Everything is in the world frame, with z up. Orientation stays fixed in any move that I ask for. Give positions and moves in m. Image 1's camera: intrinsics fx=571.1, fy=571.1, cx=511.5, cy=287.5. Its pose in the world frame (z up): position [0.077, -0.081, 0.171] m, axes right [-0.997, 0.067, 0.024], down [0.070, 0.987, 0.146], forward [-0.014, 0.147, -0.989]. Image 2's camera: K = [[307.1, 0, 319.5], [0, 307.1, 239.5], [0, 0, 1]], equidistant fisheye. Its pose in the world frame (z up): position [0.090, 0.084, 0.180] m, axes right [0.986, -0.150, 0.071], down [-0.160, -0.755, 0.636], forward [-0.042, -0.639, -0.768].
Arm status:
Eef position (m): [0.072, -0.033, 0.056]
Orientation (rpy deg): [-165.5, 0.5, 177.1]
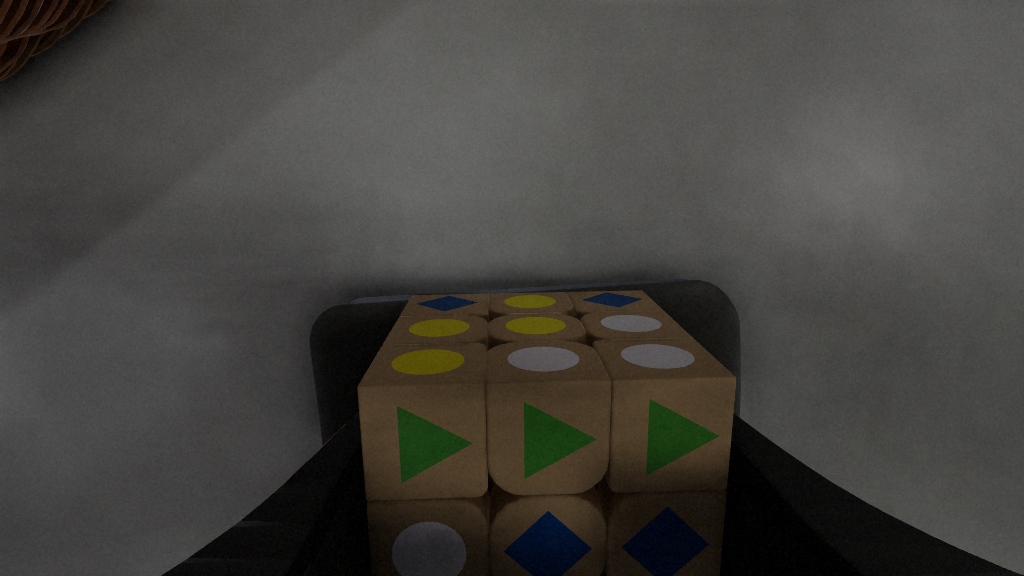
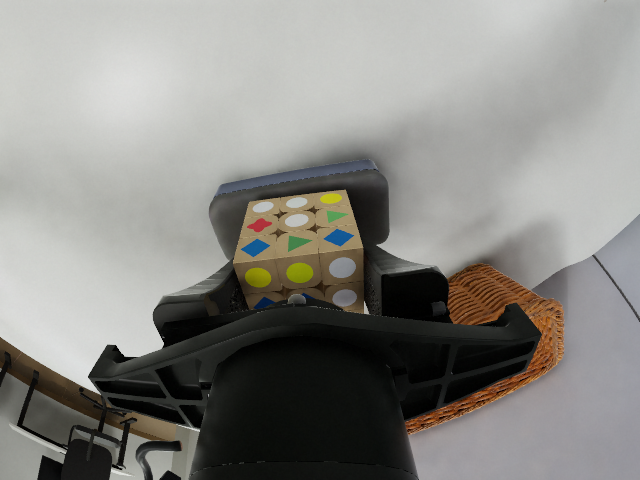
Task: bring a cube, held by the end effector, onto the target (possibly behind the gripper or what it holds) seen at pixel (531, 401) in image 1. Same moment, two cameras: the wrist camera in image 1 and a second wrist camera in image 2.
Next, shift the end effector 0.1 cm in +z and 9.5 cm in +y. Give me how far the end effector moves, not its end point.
[0.000, 0.095, 0.001]
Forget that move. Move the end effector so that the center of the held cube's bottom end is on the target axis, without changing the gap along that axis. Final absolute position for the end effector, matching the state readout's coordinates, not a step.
[0.071, -0.031, 0.056]
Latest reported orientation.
[-165.5, 0.5, 177.1]
